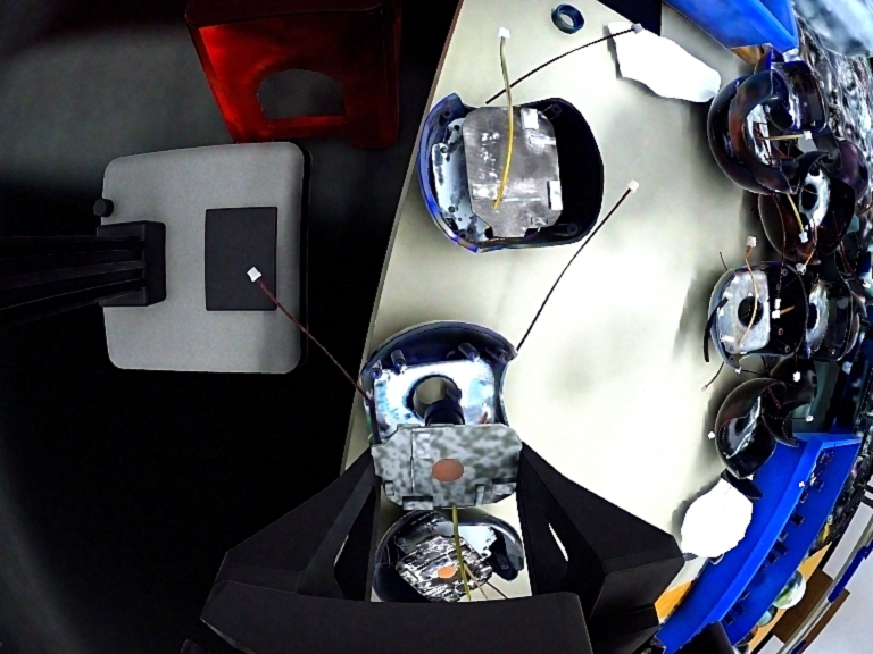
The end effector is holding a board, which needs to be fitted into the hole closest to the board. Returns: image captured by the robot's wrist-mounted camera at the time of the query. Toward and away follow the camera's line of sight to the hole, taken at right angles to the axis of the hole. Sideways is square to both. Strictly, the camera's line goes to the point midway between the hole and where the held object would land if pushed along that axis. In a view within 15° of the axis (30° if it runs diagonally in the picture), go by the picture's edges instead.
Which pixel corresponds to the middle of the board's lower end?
[444, 414]

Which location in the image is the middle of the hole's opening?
[436, 400]

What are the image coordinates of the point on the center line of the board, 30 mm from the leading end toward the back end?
[447, 464]

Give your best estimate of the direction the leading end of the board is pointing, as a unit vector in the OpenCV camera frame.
[-0.02, -0.39, 0.92]

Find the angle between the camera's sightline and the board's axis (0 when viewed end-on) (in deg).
36 degrees

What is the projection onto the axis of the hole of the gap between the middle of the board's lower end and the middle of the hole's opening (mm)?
28 mm

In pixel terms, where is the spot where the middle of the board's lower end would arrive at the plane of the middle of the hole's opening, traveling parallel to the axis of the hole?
[431, 390]

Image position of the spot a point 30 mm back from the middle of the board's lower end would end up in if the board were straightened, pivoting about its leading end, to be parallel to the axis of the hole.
[463, 449]

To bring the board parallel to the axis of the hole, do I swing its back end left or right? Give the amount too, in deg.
right, 14 degrees

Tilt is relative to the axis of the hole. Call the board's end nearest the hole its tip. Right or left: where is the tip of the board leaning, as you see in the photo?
right

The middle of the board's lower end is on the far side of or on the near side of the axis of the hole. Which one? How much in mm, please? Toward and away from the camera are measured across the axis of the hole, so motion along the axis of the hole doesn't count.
near side, 6 mm

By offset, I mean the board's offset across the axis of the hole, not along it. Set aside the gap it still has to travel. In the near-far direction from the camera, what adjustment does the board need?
Move it farther from the camera.

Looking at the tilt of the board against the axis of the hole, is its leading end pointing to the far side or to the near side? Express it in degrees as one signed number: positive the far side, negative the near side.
-6

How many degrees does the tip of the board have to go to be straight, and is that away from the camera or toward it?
6°, away from the camera
